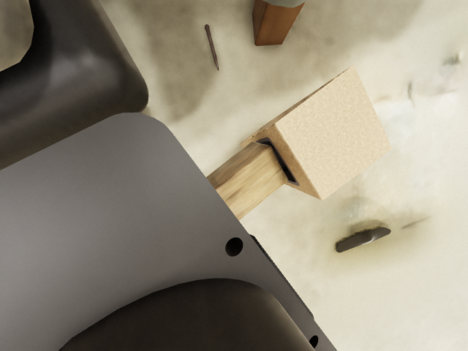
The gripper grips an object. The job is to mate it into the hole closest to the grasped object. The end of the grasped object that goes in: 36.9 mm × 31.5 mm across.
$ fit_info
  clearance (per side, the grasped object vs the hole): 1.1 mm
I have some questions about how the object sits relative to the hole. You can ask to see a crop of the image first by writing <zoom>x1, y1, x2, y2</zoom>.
<zoom>210, 100, 320, 210</zoom>
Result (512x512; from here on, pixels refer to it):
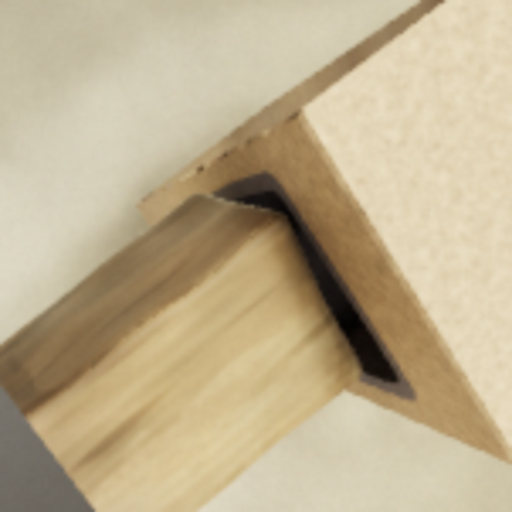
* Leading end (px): (280, 276)
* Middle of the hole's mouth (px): (301, 286)
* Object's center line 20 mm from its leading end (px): (195, 345)
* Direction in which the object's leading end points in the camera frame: [0.78, -0.62, 0.05]
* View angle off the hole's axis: 74°
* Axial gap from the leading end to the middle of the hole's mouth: 2.2 mm
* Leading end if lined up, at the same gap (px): (291, 293)
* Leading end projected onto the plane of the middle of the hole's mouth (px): (290, 269)
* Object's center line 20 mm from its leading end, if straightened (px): (192, 342)
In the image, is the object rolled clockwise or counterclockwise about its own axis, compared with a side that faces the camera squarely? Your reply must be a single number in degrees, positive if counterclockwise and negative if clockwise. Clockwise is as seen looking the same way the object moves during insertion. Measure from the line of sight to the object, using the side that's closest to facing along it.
-32
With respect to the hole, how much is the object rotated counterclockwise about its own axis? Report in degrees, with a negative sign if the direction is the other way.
-18
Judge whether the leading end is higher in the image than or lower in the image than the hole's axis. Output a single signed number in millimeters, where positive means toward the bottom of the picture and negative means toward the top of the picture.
-3.7
